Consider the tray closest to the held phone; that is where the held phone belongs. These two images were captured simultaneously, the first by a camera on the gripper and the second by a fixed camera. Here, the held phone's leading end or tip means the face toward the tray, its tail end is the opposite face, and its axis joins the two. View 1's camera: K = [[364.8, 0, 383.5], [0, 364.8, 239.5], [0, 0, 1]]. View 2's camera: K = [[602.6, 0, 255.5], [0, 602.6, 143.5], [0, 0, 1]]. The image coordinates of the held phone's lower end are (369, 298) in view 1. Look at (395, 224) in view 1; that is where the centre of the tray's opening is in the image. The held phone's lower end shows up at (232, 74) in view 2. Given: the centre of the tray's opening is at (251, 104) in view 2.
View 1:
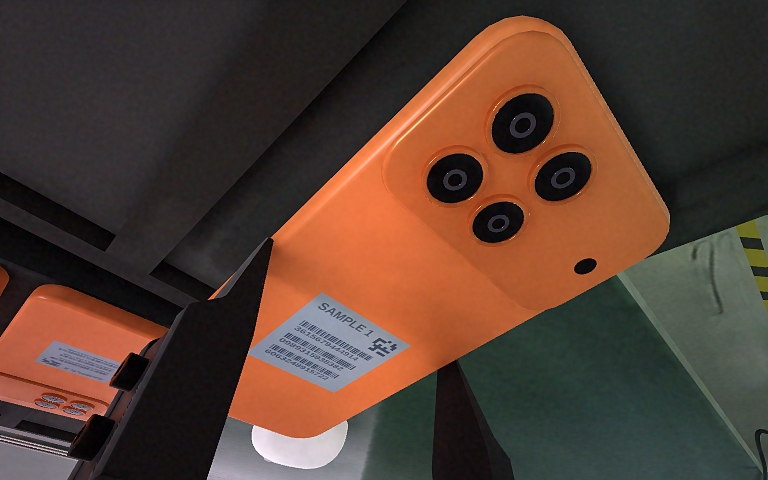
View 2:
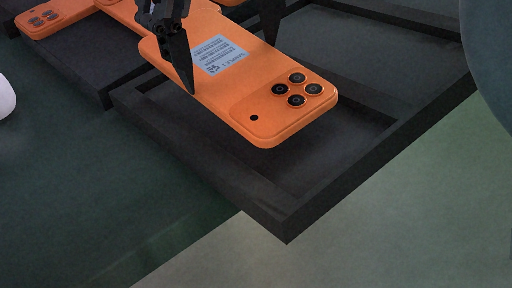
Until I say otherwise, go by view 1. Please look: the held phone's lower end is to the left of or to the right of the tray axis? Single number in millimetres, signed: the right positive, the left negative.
-5.7
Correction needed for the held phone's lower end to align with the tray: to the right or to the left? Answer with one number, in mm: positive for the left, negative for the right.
-5.7
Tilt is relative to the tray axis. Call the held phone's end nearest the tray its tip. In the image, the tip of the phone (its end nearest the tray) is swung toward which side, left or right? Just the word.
left
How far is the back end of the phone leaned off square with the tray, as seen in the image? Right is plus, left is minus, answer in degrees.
7°
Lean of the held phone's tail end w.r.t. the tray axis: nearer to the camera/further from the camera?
Nearer
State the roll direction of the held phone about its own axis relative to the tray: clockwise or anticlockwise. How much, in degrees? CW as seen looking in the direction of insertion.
Anticlockwise, 1°
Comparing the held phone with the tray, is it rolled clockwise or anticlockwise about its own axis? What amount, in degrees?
Anticlockwise, 1°
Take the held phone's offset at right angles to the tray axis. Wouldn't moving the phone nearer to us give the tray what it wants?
Yes
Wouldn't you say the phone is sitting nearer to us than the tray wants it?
No
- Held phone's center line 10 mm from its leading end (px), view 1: (370, 322)
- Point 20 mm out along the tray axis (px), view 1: (391, 268)
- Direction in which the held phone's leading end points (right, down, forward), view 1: [-0.05, -0.62, 0.78]
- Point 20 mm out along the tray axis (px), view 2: (246, 83)
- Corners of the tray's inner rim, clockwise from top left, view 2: (132, 89), (220, 41), (402, 123), (297, 200)
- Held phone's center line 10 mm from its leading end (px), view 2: (231, 64)
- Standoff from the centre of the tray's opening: 25.1 mm
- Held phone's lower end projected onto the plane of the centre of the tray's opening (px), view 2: (239, 101)
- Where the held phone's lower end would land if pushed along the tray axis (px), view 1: (377, 242)
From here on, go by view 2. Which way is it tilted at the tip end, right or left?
left
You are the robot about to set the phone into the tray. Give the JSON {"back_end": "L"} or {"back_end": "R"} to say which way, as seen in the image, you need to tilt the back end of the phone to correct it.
{"back_end": "L"}
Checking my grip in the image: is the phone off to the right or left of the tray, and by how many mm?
Left, 8.3 mm
